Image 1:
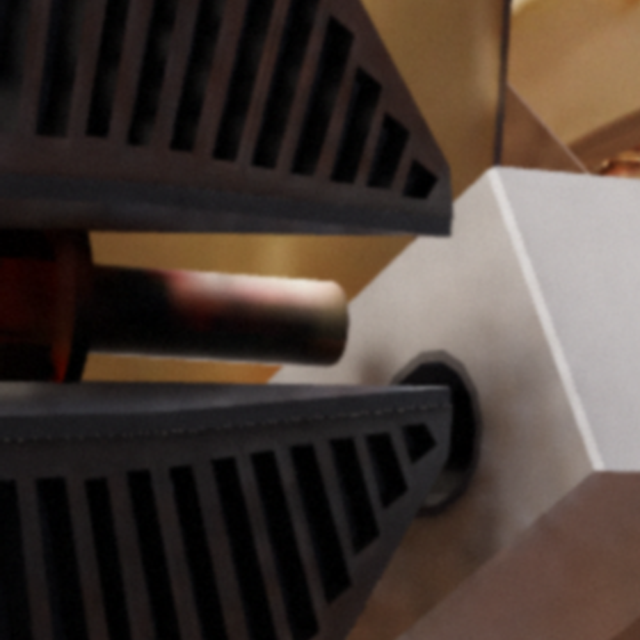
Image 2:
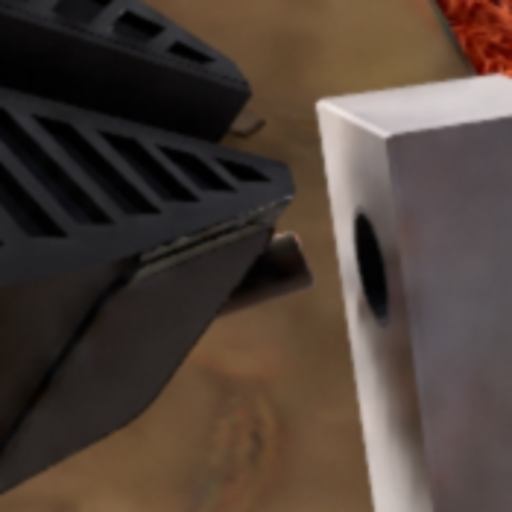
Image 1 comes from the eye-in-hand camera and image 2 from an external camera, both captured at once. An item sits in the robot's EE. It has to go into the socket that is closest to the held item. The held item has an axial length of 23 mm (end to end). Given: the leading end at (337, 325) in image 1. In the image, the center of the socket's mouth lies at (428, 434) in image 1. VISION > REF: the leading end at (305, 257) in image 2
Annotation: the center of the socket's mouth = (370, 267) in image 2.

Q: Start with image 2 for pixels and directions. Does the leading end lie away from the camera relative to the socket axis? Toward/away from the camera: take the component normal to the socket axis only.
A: yes
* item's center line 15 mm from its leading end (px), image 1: (99, 314)
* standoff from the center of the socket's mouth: 3.9 mm
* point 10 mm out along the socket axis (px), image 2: (260, 288)
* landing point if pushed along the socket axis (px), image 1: (389, 327)
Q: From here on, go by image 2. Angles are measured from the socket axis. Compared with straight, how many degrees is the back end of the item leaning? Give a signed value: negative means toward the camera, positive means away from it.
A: +12°
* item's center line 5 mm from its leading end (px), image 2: (255, 276)
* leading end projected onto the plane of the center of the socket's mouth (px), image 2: (346, 250)
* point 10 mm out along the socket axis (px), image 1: (295, 432)
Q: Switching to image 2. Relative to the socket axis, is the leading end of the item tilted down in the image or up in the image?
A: up
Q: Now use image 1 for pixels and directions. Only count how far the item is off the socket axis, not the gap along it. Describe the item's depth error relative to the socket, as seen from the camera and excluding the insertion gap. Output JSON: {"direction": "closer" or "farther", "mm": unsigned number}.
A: {"direction": "farther", "mm": 4.5}
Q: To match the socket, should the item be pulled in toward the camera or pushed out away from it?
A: Pulled in
